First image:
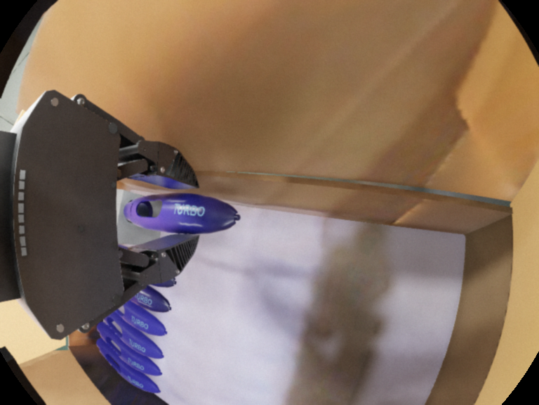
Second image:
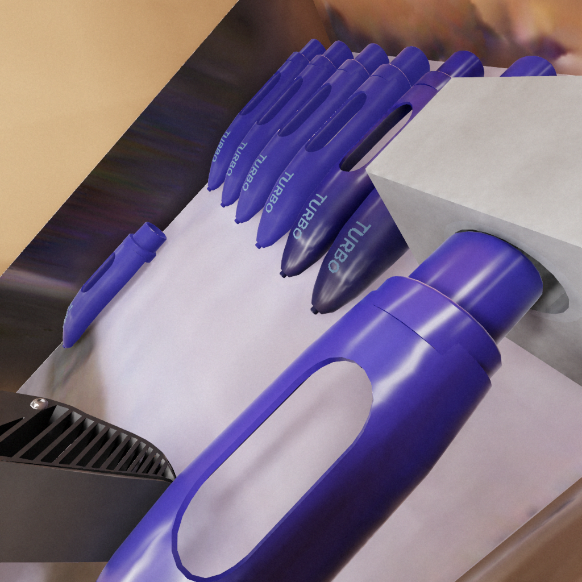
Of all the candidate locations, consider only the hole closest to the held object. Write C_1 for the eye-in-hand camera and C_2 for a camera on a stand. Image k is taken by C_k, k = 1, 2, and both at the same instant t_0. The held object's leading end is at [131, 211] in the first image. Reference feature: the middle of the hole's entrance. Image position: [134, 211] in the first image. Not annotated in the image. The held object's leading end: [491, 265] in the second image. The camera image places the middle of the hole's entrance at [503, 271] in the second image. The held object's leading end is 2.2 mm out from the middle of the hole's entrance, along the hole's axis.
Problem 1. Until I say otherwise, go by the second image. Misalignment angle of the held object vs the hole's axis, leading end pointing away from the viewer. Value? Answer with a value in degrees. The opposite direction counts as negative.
8

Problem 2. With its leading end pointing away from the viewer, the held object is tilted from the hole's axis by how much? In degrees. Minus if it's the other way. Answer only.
8

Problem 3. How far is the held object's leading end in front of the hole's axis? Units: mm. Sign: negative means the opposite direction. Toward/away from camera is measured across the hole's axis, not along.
4.8

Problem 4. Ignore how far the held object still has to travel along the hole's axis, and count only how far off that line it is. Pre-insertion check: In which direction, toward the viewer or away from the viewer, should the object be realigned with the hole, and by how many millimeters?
Away from the viewer, 4.8 mm

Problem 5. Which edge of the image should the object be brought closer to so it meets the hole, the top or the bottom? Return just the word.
bottom
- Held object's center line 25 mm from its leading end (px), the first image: [140, 211]
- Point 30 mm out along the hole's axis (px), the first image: [146, 214]
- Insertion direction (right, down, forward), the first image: [-0.93, -0.10, 0.36]
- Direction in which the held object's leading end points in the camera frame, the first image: [-0.90, 0.01, 0.43]
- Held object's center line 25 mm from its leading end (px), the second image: [423, 337]
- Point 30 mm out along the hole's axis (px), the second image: [418, 352]
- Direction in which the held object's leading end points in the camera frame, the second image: [0.70, -0.71, 0.05]
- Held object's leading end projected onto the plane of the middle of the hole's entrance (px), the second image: [498, 258]
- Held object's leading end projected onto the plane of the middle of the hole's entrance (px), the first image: [130, 211]
